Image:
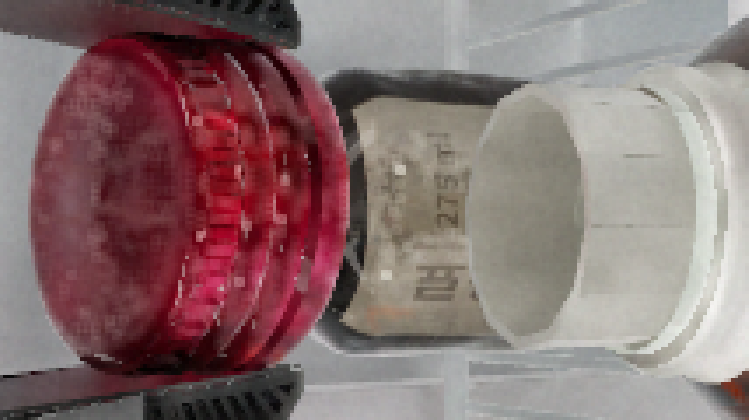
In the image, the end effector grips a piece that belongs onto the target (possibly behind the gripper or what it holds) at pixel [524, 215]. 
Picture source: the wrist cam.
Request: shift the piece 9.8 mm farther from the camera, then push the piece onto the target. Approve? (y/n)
No. That move goes the wrong way. Swing the piece's back end 14° farther from the camera, pivoting on its leading end. Shift the piece 9.8 mm closer to the camera. Then guide it straight on.
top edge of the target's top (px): [527, 82]
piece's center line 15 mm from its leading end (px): [138, 203]
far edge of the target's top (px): [465, 214]
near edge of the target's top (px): [592, 217]
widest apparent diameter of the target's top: 267 px
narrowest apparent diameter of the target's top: 126 px
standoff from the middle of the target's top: 29.5 mm
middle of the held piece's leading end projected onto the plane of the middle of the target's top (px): [488, 210]
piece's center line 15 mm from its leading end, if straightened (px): [124, 203]
